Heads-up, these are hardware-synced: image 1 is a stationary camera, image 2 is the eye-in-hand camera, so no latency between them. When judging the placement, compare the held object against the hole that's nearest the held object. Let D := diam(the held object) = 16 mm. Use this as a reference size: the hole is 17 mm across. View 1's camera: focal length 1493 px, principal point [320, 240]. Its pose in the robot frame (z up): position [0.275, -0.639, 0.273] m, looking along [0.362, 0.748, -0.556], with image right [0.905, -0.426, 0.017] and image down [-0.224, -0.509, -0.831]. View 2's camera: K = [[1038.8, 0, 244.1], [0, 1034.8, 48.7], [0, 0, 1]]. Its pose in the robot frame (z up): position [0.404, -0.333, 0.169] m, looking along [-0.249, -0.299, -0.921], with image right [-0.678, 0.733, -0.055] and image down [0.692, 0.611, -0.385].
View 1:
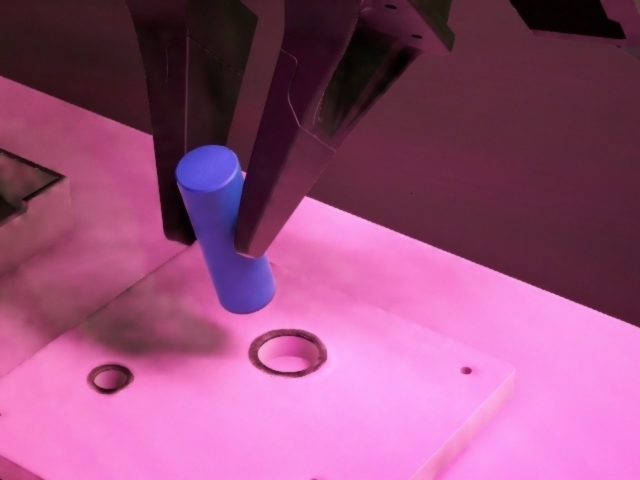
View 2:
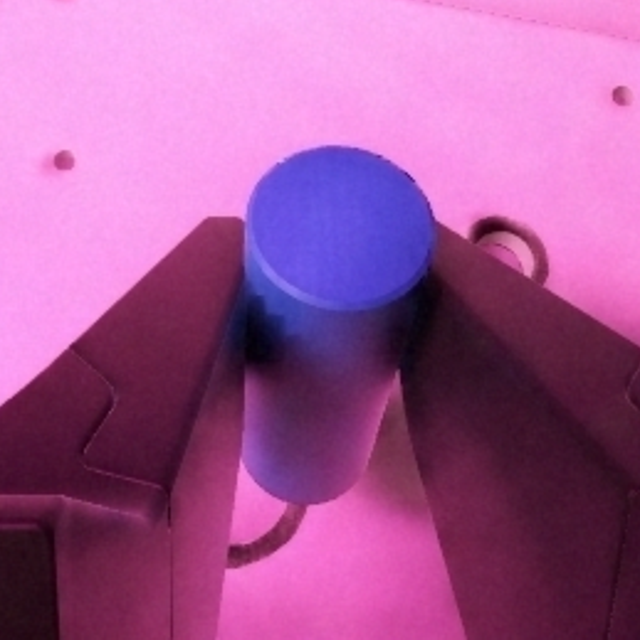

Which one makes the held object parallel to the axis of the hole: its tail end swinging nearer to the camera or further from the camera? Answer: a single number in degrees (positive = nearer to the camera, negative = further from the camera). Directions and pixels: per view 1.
-15
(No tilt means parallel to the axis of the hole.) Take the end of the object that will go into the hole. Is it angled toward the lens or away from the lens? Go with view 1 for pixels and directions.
Away from the lens
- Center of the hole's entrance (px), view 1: [288, 352]
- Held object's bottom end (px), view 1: [247, 292]
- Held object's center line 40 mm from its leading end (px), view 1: [214, 193]
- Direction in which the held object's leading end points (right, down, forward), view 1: [0.17, 0.65, 0.74]
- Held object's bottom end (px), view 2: [303, 436]
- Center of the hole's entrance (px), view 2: [229, 477]
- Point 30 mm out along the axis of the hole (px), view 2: [210, 476]
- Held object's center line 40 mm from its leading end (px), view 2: [331, 274]
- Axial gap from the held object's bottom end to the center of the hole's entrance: 21 mm
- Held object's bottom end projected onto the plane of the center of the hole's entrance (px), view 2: [304, 442]
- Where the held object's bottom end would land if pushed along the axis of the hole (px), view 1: [248, 352]
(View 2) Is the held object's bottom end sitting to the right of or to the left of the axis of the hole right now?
Right
